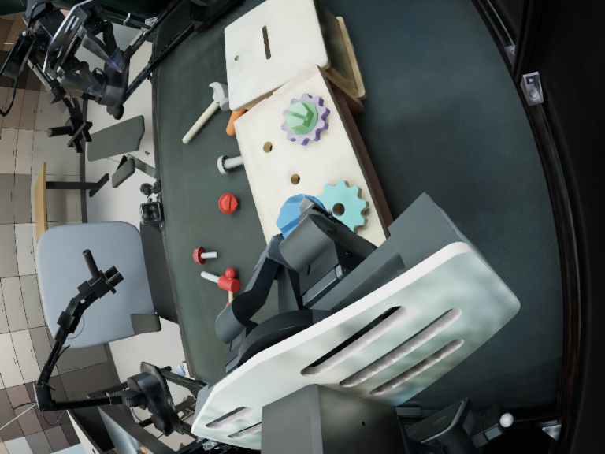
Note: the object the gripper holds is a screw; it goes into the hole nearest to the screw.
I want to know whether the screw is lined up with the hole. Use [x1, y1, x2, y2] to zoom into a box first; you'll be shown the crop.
[300, 160, 400, 260]
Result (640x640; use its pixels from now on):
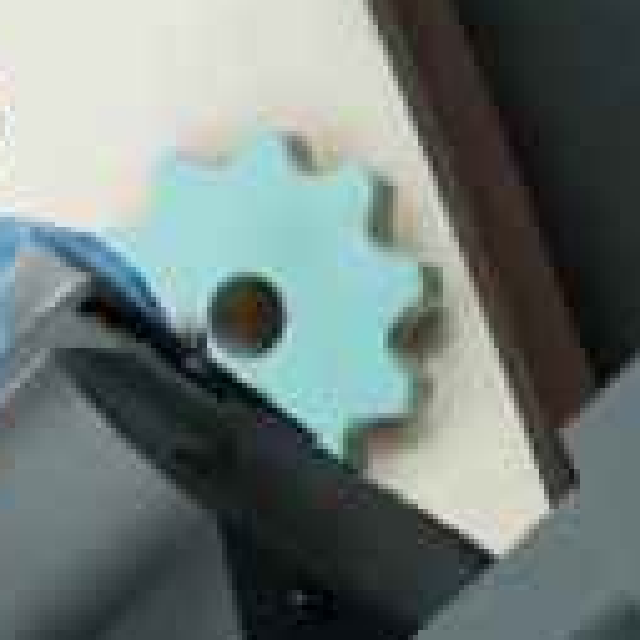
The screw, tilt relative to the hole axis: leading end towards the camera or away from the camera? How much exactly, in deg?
Unclear from this view: probably between 4° towards and 29° away. A closer look or another angle would help.
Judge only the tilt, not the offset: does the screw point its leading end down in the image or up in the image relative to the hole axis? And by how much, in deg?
Can't tell exactly from this view: somewhere between 16° up and 17° down. I'd look again from closer, or from another side.
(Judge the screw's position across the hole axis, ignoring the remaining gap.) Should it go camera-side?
No.
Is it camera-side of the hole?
Yes.
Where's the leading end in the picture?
x=168, y=341
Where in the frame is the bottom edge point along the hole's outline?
x=246, y=360
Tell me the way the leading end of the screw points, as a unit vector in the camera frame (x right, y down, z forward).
[0.41, -0.14, 0.90]
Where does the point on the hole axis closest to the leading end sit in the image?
x=136, y=315
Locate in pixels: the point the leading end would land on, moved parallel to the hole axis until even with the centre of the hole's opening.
x=275, y=340
